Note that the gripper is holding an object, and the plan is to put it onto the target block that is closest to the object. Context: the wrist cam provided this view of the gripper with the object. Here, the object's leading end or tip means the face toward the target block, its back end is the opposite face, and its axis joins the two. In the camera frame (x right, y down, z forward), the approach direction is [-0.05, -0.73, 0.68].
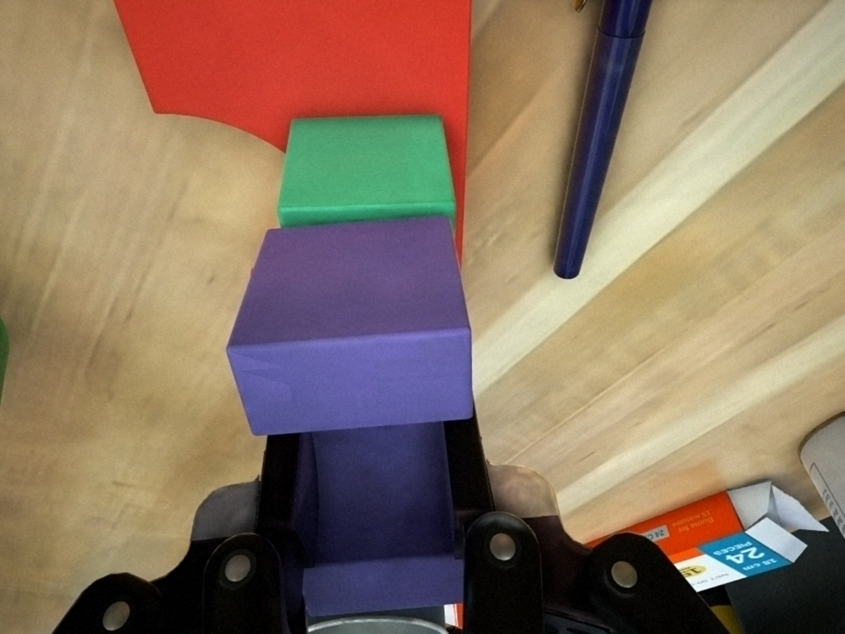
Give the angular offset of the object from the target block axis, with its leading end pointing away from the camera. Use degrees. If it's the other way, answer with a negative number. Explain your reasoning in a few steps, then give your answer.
If it were straight, the object would be seen about 51° from end-on
It's seen about 39° from end-on
Its back end leans 51 - 39 = 12° closer to the camera, so its leading end points farther from the camera
Answer: 12

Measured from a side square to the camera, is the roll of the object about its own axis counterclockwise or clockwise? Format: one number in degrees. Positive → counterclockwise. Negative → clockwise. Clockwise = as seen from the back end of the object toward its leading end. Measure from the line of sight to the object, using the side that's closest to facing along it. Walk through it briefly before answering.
Across its leading end, its midline runs from (298, 371) to (455, 358)
Square to the camera, that would run from (297, 365) to (455, 364)
So it's rolled about 6° counterclockwise
Answer: 6

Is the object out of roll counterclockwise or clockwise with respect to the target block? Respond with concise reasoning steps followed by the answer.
Across its leading end, its midline runs from (298, 371) to (455, 358)
Matched to the target block, that would run from (298, 370) to (455, 360)
So it's rolled about 2° counterclockwise
Answer: counterclockwise

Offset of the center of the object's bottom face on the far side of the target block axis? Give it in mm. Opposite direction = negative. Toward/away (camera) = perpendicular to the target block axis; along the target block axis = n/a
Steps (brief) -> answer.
Leading end at (377, 365), target block at (378, 330)
Gap along the axis ≈ 9.7 mm
Pushed straight on, it lands at (377, 334)
Its miss has a component of 4.3 px farther from the camera
Scale that way ≈ 2.7 px/mm
Offset = 4.3 / 2.7 = 1.6 mm
Answer: 1.6
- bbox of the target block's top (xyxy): [272, 201, 458, 419]
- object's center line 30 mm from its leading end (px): (377, 462)
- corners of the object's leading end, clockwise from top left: (265, 227), (450, 212), (459, 465), (323, 477)
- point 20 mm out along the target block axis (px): (379, 396)
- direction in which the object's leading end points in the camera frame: [-0.06, -0.57, 0.82]
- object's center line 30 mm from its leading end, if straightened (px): (377, 480)
